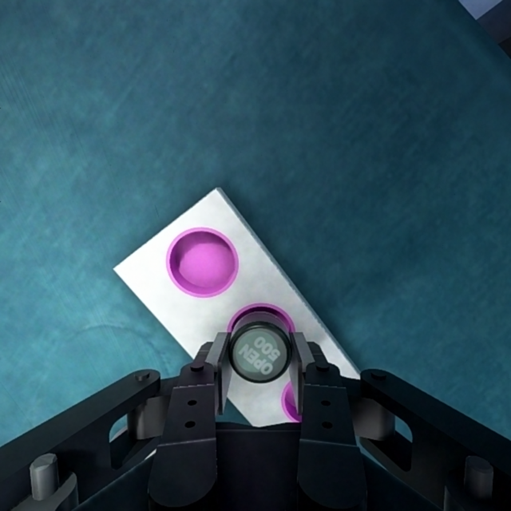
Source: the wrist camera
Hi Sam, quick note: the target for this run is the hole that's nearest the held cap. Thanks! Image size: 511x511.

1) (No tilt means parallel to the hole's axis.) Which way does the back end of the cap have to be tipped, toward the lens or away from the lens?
Away from the lens
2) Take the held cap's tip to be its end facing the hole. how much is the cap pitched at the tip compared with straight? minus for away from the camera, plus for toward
-8°
